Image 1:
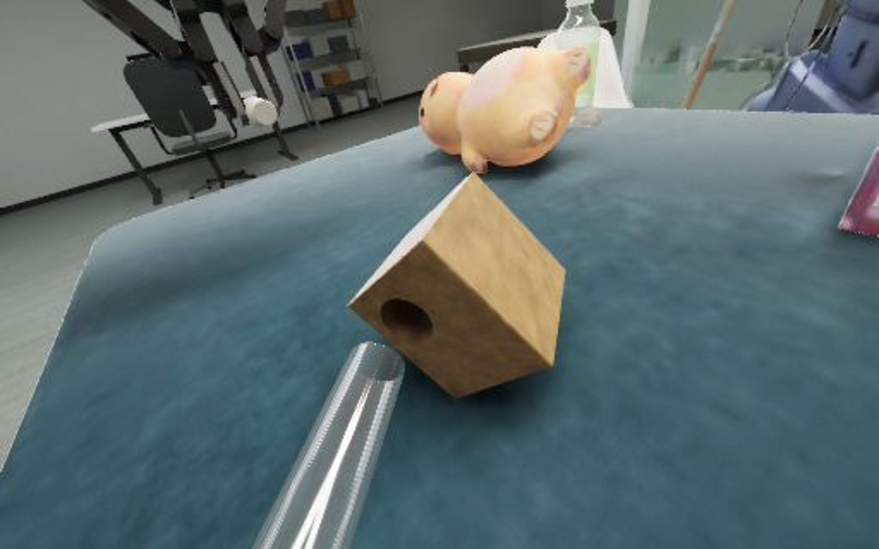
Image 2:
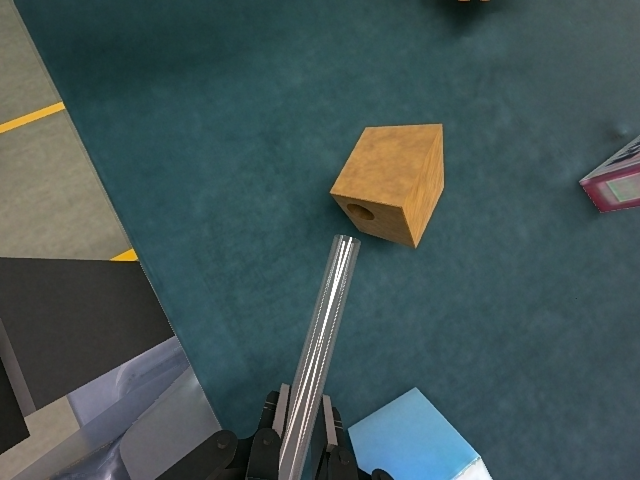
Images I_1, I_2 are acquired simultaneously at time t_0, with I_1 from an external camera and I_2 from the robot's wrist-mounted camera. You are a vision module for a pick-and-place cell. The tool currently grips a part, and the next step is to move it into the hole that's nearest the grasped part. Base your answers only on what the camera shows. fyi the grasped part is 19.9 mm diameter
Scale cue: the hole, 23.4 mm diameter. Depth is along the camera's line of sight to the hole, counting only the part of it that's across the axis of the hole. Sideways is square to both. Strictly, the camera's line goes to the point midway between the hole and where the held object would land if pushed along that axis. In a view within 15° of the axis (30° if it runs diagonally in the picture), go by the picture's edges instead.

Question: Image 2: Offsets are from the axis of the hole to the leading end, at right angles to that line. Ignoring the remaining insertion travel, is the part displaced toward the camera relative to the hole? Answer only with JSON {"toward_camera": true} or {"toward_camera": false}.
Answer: {"toward_camera": true}
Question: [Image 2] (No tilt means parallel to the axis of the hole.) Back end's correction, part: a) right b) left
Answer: b
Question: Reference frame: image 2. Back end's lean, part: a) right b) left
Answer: a
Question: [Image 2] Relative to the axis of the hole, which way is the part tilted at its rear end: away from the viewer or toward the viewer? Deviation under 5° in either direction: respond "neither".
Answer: neither
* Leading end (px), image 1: (377, 362)
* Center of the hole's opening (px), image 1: (406, 321)
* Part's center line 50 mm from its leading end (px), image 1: (310, 529)
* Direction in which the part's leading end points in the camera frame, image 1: [0.16, -0.55, 0.82]
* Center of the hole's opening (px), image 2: (360, 212)
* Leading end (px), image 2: (347, 239)
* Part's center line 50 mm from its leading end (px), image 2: (329, 307)
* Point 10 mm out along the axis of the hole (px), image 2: (354, 223)
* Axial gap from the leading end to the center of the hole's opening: 24 mm
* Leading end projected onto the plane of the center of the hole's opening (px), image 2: (361, 211)
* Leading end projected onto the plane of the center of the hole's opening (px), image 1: (406, 316)
